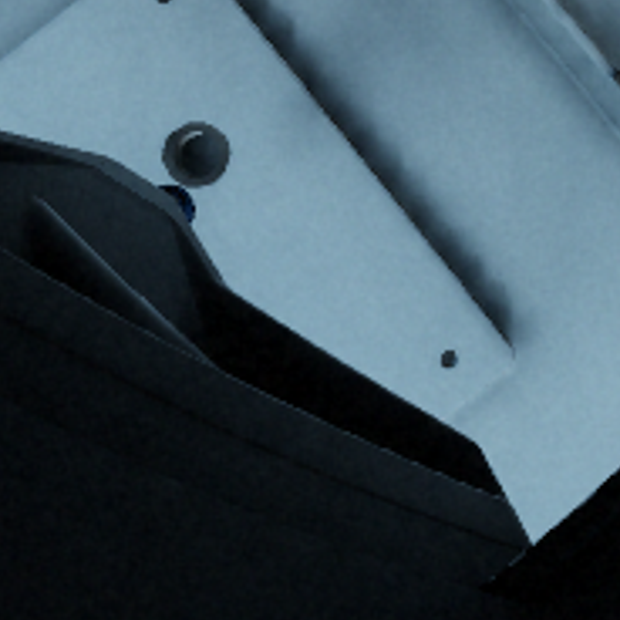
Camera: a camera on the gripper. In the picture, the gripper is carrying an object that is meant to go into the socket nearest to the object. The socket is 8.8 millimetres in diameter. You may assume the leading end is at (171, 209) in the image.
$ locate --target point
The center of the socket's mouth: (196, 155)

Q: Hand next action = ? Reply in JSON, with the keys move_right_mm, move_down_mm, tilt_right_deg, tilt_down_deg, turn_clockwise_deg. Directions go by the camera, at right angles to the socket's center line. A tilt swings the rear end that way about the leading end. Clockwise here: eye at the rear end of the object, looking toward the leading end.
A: {"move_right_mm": -0.5, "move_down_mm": -9.0, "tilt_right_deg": 15, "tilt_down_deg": -2, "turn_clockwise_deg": 0}
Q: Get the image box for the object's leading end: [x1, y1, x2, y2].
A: [148, 184, 195, 234]
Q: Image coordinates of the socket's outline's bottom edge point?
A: (196, 178)
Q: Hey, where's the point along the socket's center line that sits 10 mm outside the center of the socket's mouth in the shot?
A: (189, 154)
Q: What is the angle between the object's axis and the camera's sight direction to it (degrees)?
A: 24.6
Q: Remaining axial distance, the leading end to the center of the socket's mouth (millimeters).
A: Unclear when looking along the axis: roughly 23 to 41 mm. A look from the side would help.
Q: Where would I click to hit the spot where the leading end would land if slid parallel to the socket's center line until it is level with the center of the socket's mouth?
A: (199, 202)
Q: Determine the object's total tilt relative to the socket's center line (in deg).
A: 15.4
